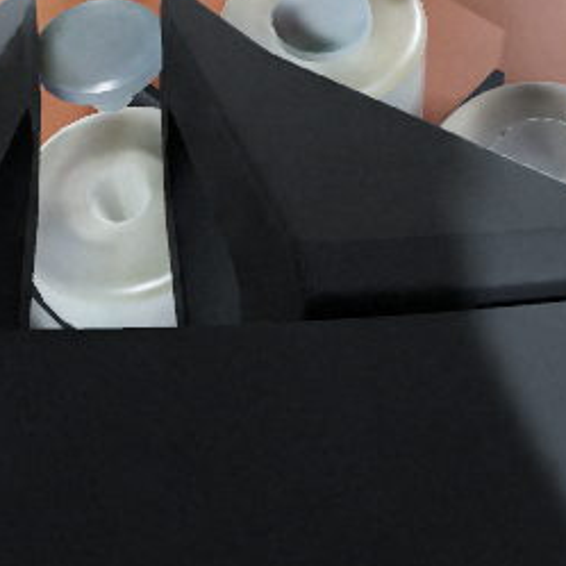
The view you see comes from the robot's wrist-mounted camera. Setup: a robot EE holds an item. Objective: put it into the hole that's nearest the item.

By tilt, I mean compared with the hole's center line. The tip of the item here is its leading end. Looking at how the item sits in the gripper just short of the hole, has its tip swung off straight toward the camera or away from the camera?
Its tip has swung 4.4° toward the camera.

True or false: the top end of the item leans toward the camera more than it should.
False

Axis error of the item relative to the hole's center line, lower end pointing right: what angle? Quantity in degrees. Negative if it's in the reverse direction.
-1.6

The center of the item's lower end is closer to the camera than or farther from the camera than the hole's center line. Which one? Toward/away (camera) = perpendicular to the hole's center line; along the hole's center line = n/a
Closer
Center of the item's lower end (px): (112, 96)
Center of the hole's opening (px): (118, 195)
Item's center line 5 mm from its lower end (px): (104, 68)
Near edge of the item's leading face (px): (117, 111)
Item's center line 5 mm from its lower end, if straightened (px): (104, 70)
